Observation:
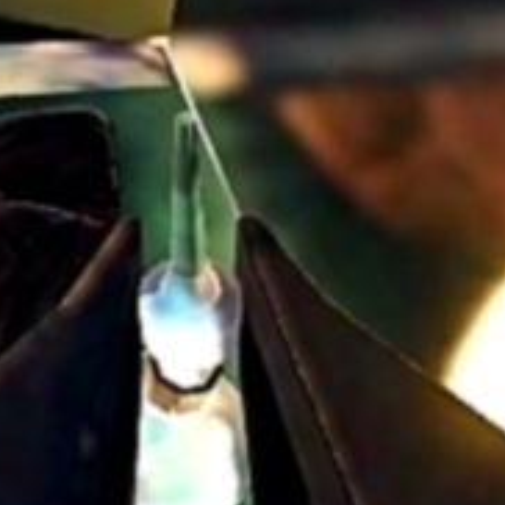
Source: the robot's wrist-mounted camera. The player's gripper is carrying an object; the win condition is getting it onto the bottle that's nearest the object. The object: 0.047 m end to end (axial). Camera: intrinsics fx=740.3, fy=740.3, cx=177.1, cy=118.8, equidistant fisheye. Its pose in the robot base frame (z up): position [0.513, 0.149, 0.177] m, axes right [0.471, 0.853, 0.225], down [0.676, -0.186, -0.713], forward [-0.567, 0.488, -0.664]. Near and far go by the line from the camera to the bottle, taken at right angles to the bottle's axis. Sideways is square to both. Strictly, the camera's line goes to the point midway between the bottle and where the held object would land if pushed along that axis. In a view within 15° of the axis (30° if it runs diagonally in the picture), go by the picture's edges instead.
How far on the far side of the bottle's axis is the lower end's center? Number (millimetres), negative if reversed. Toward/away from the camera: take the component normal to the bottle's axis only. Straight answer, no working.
4.6
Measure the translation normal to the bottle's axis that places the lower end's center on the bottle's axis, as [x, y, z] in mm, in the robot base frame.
[4.2, -2.6, 0.0]
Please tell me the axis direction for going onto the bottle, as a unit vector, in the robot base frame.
[0.00, 0.00, -1.00]
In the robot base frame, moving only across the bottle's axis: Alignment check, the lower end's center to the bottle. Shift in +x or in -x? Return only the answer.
+x
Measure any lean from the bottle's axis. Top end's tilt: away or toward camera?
toward
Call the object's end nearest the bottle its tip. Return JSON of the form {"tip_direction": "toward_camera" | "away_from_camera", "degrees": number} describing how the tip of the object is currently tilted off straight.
{"tip_direction": "away_from_camera", "degrees": 6}
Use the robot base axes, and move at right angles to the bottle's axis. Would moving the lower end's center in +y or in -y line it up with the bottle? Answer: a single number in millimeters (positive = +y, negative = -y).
-2.6
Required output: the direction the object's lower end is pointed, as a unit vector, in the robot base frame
[0.11, 0.23, -0.97]
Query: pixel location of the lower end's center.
[190, 328]
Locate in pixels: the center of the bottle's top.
[186, 361]
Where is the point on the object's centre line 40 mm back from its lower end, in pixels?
[186, 158]
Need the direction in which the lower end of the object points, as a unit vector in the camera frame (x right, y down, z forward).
[0.03, 0.72, 0.69]
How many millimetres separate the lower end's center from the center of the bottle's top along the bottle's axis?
2.3 mm
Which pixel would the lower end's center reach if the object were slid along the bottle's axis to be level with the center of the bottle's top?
[187, 335]
